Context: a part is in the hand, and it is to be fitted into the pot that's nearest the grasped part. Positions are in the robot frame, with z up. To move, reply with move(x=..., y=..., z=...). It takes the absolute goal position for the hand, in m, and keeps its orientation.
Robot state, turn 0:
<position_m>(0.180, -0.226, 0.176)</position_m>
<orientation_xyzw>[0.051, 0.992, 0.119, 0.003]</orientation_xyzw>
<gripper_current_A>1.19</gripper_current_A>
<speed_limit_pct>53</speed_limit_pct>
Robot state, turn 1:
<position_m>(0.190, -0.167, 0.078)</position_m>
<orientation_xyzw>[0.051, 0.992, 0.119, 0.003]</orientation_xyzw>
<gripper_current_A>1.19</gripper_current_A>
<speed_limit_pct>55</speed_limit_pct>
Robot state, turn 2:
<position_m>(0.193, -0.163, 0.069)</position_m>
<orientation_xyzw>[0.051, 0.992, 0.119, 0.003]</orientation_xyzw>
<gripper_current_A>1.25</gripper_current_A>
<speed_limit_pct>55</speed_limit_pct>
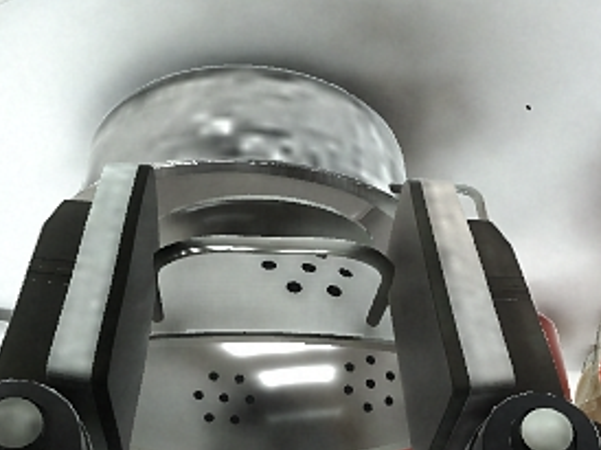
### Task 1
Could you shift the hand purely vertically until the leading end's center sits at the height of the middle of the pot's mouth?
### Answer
move(x=0.193, y=-0.163, z=0.065)
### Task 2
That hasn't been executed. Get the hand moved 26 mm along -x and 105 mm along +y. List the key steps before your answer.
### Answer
Now at (0.193, -0.163, 0.069)
Move by (-0.026, 0.105, 0.000)
x: 0.193 - 0.026 = 0.167
y: -0.163 + 0.105 = -0.058
z: 0.069 + 0.000 = 0.069
Answer: move(x=0.167, y=-0.058, z=0.069)
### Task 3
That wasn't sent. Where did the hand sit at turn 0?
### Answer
(0.180, -0.226, 0.176)
